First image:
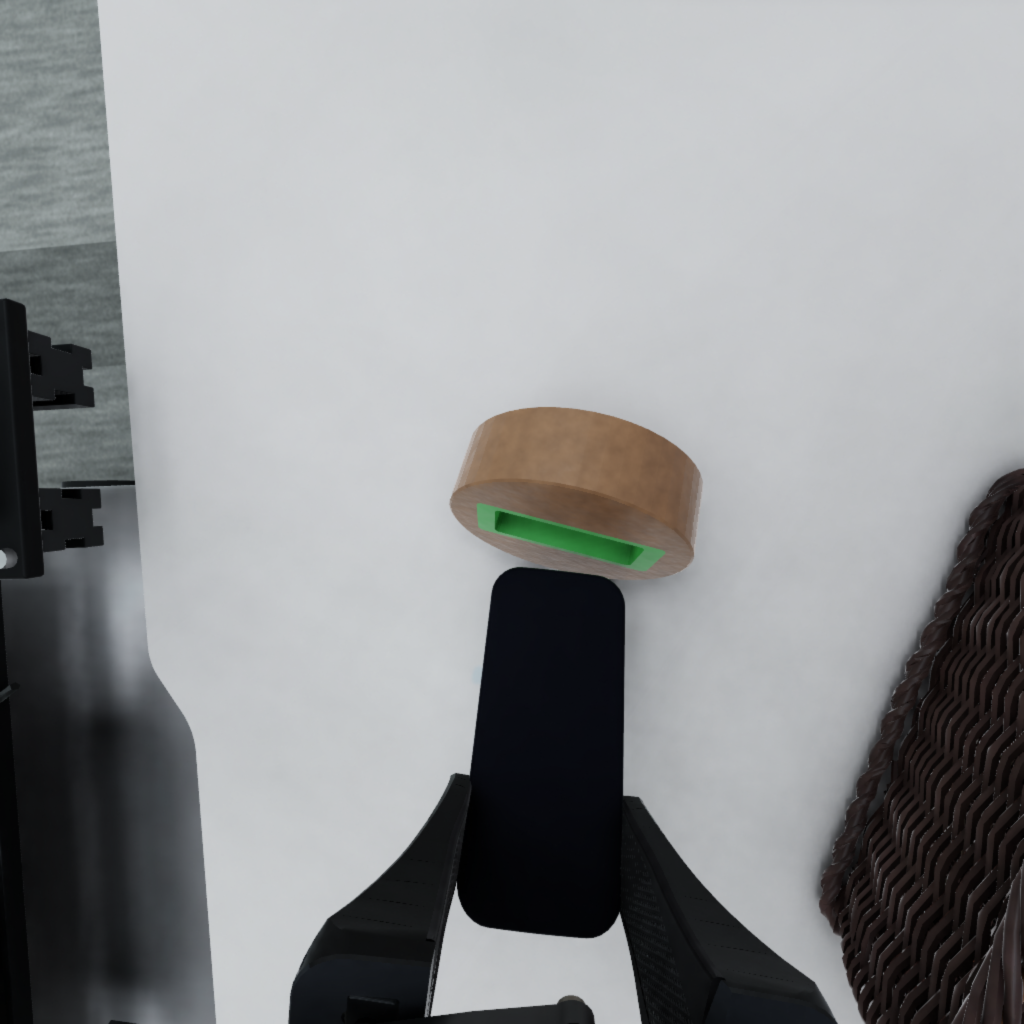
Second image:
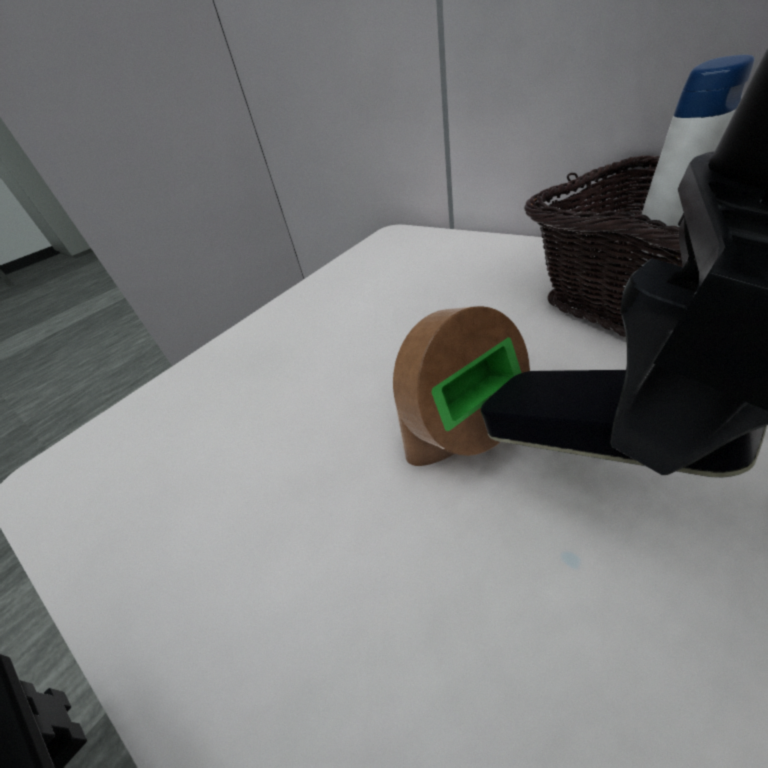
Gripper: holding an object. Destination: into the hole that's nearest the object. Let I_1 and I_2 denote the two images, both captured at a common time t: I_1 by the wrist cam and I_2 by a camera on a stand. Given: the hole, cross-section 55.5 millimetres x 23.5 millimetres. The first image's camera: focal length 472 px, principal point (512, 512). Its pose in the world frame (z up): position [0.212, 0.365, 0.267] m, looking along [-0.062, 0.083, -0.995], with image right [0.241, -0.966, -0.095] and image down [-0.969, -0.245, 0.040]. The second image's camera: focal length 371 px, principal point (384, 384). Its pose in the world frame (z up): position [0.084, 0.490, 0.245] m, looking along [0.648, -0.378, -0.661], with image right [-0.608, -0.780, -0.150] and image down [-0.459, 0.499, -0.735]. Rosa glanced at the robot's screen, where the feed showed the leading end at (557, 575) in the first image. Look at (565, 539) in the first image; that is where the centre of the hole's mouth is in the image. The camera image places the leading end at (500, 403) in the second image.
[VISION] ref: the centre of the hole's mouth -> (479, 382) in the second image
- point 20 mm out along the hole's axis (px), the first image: (553, 589)
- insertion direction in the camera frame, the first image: [0.26, -0.90, 0.35]
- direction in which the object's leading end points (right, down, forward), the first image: [0.10, -0.92, 0.38]
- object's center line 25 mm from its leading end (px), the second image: (539, 405)
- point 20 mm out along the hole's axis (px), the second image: (505, 386)
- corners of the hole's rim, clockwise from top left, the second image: (440, 388), (504, 344), (514, 377), (453, 422)
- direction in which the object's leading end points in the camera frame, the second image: [-0.60, -0.02, 0.80]
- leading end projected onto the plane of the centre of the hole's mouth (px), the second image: (487, 400)
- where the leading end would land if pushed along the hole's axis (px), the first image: (563, 550)
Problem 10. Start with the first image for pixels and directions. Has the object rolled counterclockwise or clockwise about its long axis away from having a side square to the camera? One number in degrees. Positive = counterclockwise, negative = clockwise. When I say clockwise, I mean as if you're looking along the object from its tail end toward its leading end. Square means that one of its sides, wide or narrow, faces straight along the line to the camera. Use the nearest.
-7
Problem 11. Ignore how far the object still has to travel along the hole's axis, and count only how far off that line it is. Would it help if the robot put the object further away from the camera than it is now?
No
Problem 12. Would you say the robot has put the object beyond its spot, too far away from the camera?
Yes
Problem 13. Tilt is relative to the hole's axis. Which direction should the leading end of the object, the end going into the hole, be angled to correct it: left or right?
right
